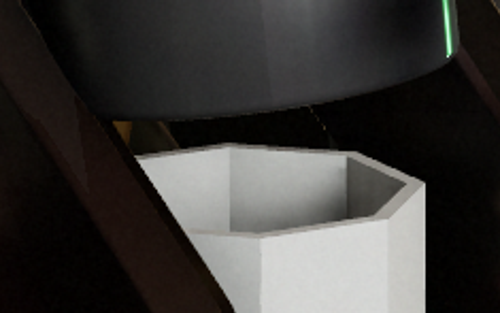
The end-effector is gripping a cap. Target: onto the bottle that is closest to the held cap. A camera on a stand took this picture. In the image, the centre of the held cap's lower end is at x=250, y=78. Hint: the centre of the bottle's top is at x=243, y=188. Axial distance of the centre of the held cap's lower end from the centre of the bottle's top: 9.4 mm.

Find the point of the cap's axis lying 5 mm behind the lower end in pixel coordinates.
x=242, y=18
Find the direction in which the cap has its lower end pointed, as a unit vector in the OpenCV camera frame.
[0.12, 0.96, 0.26]
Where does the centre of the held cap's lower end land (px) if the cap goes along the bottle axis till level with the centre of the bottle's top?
x=251, y=189
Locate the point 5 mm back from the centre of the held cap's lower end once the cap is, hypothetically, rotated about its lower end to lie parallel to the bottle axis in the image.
x=249, y=18
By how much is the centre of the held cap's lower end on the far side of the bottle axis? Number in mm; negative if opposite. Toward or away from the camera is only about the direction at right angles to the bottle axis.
-0.3
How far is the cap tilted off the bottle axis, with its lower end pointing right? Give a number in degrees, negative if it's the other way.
6.5
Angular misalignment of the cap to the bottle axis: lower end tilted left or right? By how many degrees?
right, 6.5 degrees
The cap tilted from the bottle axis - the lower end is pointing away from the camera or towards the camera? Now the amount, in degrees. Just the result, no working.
towards, 4.0 degrees
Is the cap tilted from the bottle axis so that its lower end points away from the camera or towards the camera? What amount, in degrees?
towards, 4.0 degrees
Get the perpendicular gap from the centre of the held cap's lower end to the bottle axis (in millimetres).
0.8 mm
